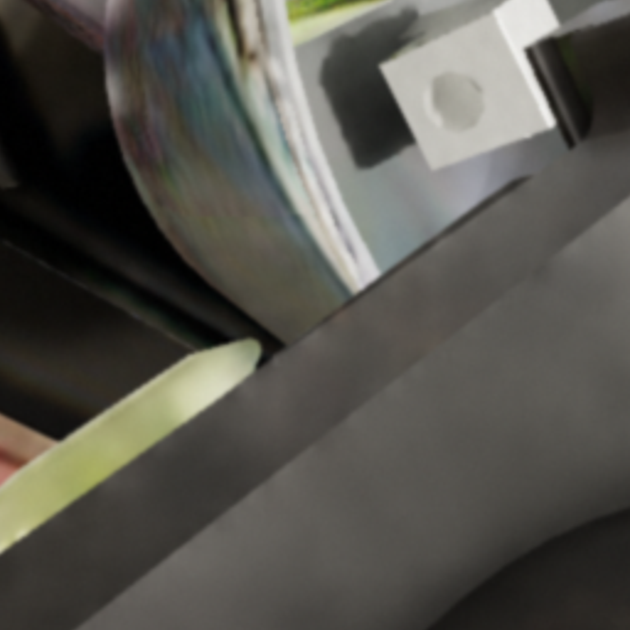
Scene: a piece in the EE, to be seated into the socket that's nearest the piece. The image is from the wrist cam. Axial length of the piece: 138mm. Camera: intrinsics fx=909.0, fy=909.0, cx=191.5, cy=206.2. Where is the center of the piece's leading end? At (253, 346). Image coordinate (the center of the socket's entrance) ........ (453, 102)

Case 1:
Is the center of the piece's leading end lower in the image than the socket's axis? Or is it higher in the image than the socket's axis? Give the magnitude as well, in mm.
Lower, 13 mm
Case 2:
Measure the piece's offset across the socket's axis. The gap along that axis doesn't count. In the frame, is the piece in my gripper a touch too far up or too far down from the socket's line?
down
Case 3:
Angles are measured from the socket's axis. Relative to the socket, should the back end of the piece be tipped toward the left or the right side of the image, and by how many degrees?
Toward the right side, 4 degrees
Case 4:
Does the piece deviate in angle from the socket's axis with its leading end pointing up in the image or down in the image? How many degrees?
Up, 1°
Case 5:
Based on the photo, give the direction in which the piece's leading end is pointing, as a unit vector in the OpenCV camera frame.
[0.62, -0.40, 0.68]
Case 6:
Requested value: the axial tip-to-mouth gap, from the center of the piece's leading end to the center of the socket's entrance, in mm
118 mm
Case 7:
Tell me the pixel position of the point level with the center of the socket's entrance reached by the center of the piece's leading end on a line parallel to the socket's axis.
(458, 144)
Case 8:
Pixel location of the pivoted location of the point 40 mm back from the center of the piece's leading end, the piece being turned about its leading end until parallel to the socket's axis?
(132, 465)
